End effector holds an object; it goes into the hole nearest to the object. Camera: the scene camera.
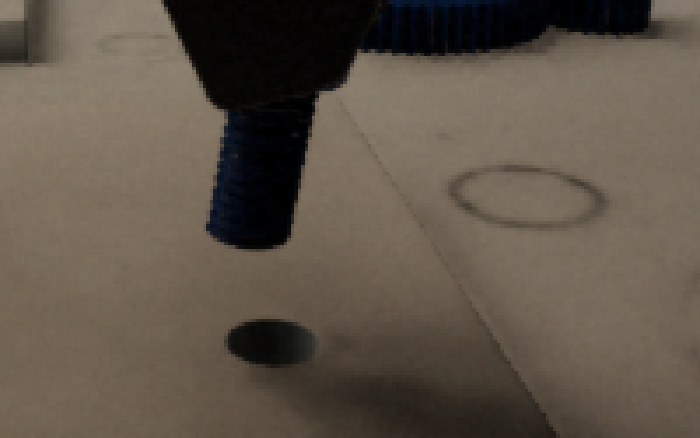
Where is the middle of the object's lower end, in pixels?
[248, 231]

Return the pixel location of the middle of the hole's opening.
[272, 341]

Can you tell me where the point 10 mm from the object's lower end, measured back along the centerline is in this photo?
[265, 138]

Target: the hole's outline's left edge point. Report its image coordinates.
[226, 339]

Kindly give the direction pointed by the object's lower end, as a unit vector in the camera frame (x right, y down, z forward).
[-0.13, 0.89, 0.44]

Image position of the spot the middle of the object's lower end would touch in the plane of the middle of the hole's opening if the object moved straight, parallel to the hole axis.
[245, 343]

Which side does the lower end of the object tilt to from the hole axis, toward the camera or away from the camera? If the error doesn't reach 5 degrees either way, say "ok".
ok

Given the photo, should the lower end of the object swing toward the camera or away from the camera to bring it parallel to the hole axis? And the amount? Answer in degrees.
2 degrees toward

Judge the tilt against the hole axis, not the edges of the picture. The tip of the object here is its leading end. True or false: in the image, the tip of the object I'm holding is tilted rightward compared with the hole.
False

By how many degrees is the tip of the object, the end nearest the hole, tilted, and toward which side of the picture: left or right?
8° to the left
